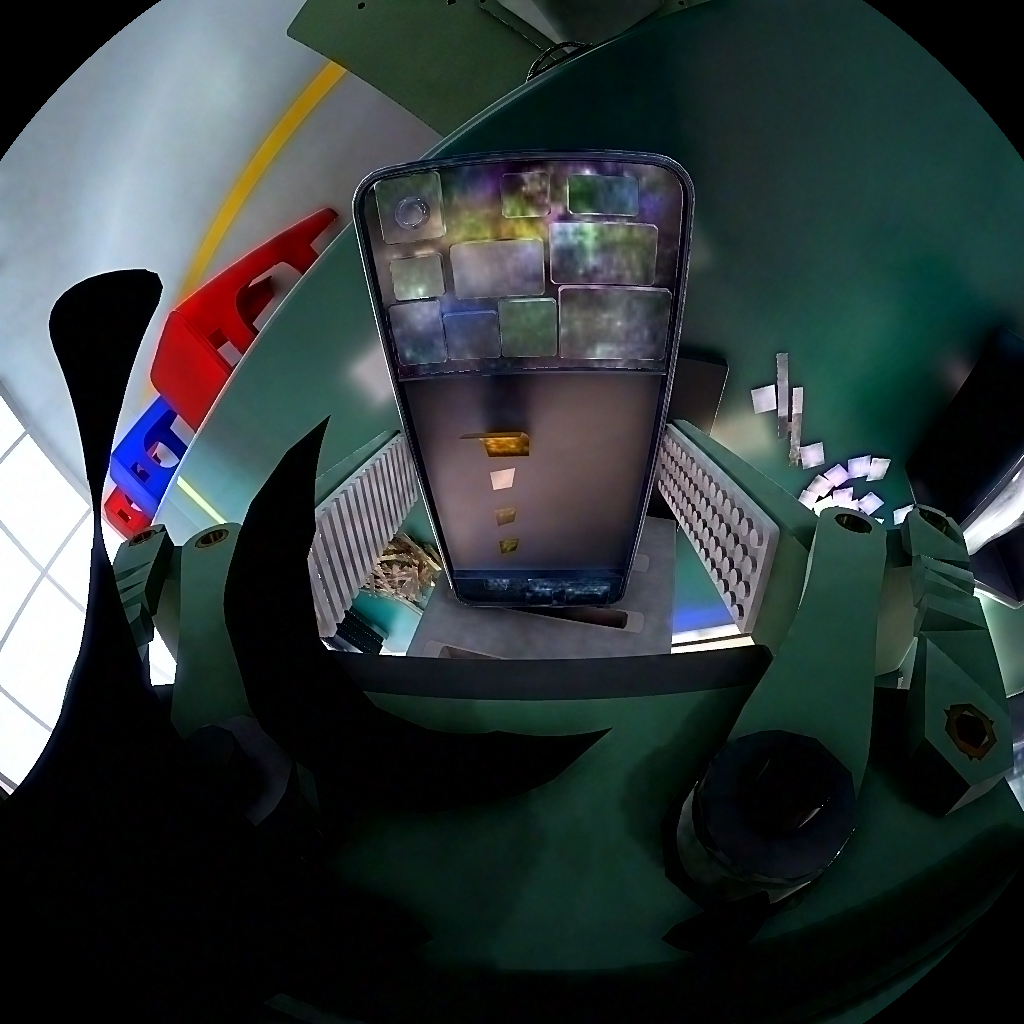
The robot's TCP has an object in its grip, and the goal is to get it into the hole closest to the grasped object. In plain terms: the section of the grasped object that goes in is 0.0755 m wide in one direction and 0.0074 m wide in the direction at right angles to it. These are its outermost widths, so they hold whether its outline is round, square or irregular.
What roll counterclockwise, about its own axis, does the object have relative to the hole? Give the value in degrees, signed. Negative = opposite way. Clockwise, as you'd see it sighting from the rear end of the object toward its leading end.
12

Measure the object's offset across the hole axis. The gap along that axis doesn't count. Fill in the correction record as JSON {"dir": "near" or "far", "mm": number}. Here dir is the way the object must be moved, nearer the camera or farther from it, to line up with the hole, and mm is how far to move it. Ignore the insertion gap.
{"dir": "near", "mm": 2}

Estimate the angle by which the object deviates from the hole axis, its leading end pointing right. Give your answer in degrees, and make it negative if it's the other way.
0

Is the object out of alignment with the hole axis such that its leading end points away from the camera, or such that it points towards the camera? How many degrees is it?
0°

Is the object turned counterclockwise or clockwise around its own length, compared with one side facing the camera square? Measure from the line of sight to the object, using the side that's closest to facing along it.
clockwise

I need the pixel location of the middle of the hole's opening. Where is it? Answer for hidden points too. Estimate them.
(543, 606)

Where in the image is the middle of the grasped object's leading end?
(539, 602)

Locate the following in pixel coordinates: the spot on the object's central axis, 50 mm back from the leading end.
(537, 530)

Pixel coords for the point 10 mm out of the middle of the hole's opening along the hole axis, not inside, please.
(543, 595)

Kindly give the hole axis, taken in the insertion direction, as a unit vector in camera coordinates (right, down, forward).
[0.07, 0.68, 0.73]

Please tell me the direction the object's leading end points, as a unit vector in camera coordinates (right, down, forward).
[0.07, 0.68, 0.73]

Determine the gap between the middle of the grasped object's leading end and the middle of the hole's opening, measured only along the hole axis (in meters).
0.002 m

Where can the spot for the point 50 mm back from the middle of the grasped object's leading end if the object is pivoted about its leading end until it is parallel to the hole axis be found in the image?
(537, 530)

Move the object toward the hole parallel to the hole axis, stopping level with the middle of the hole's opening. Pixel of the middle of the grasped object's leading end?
(539, 604)
